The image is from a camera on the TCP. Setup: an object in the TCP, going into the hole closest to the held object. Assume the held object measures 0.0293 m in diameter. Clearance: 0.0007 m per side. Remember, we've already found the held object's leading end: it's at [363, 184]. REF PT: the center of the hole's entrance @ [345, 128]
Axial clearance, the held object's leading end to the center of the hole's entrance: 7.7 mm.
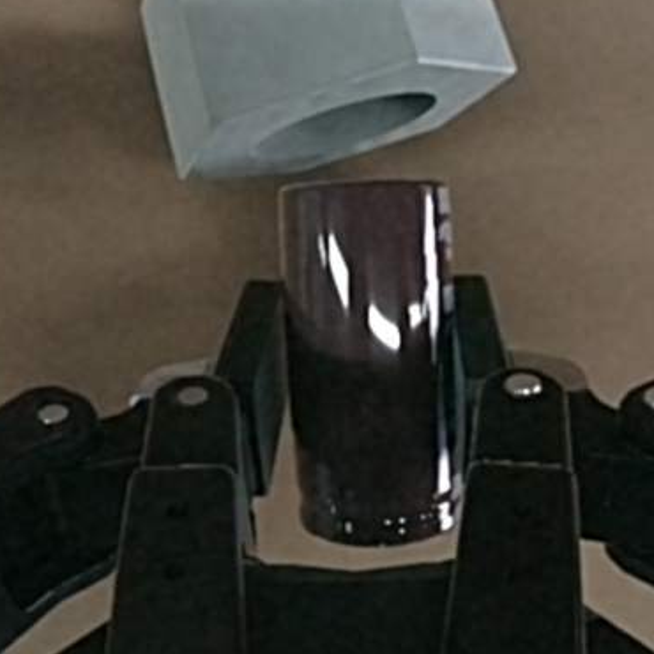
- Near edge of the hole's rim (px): [338, 106]
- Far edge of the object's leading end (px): [366, 187]
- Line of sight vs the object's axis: 87°
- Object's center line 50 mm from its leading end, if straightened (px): [449, 459]
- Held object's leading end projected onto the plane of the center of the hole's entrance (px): [350, 142]

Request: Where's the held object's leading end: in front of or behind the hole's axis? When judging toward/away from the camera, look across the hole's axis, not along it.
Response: Behind

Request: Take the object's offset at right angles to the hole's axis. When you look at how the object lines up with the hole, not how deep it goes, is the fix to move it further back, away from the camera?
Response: No

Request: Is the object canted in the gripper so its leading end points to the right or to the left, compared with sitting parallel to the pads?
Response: Left

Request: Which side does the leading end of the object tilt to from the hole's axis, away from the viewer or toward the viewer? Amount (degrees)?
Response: Toward, 5°

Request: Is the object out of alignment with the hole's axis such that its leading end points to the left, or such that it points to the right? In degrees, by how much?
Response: Right, 14°

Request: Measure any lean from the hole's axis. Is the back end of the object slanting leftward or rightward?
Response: It slants leftward.
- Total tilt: 15°
